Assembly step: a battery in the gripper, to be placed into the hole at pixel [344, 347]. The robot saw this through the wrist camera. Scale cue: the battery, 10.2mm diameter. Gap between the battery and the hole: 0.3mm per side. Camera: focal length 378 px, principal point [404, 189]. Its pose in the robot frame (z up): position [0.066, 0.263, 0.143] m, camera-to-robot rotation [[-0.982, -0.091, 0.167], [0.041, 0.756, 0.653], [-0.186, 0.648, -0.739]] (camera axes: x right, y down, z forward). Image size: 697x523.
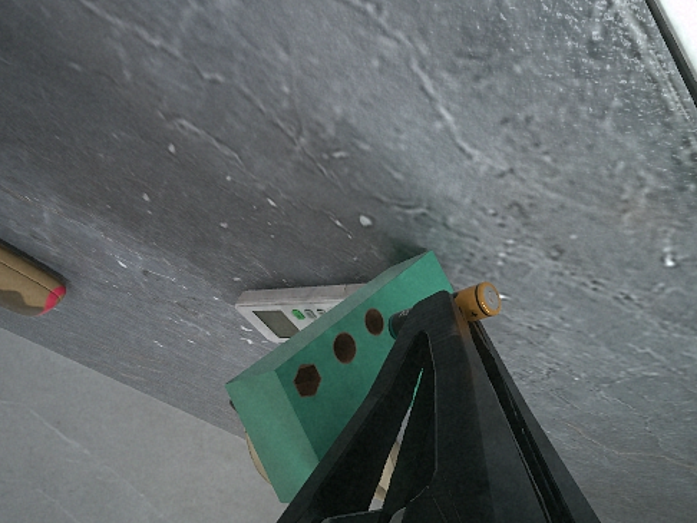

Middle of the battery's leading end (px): [397, 327]
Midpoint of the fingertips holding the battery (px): [444, 313]
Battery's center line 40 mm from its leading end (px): [482, 300]
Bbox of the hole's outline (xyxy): [333, 333, 355, 362]
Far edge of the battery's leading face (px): [406, 324]
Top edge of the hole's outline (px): [341, 333]
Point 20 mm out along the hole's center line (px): [380, 337]
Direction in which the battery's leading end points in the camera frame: [-0.67, 0.43, 0.61]
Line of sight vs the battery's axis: 43°
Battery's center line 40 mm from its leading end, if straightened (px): [488, 299]
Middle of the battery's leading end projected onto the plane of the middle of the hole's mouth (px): [356, 339]
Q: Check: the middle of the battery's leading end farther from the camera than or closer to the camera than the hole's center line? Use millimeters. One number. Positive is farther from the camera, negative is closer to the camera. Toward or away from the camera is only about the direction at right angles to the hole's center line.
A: 7
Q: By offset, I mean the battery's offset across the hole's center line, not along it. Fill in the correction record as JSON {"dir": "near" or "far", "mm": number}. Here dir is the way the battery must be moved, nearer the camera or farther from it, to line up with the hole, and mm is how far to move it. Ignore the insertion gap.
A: {"dir": "near", "mm": 7}
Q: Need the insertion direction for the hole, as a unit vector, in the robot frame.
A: [0.77, 0.64, 0.00]
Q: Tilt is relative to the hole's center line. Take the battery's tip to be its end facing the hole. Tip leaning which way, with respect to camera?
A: Away from the camera.
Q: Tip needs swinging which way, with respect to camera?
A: Toward the camera.
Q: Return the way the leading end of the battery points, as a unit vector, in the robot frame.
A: [0.72, 0.70, -0.05]
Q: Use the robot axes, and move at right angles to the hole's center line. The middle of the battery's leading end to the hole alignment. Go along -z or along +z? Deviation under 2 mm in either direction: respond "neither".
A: +z
